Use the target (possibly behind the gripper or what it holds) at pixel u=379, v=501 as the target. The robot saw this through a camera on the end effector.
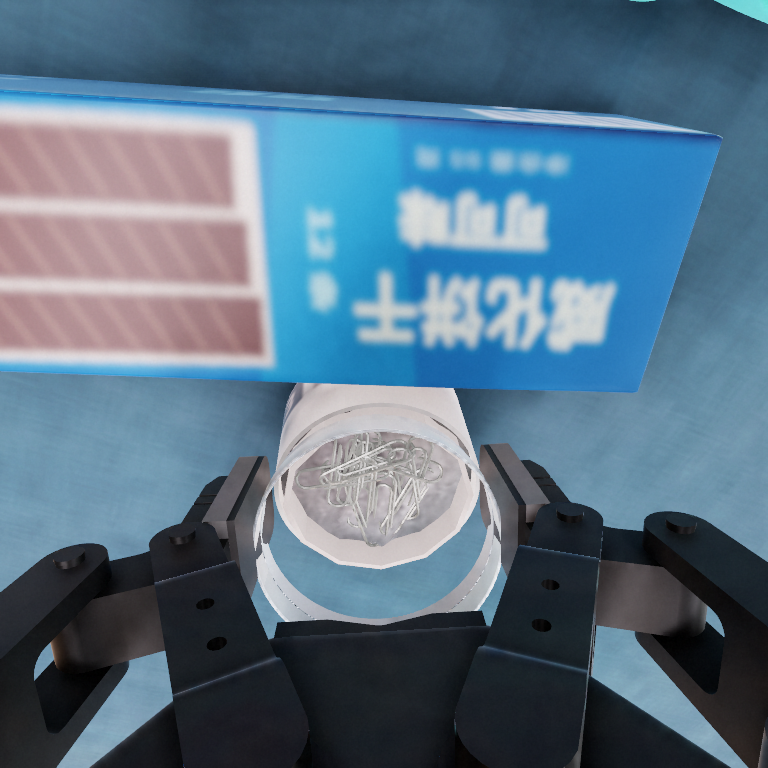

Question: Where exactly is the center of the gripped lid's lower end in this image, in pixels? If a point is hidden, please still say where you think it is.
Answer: (377, 521)
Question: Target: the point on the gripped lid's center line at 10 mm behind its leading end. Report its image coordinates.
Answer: (378, 541)
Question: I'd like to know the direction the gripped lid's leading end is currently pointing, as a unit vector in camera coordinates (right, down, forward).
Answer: [-0.04, -0.24, 0.97]
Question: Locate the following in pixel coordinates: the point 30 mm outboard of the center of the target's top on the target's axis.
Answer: (386, 592)
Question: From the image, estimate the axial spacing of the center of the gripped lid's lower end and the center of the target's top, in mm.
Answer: 7.7 mm
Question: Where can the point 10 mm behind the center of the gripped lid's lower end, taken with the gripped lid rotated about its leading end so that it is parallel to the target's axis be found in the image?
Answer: (379, 550)
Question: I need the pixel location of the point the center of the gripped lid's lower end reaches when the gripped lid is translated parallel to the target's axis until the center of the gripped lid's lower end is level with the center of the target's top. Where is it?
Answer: (375, 501)
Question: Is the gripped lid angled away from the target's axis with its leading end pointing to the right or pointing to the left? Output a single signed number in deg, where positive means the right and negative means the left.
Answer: 0
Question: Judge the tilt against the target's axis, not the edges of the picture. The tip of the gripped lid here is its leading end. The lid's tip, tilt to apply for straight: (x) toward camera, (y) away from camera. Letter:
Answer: x
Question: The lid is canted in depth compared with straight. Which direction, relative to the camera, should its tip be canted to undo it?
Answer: Toward the camera
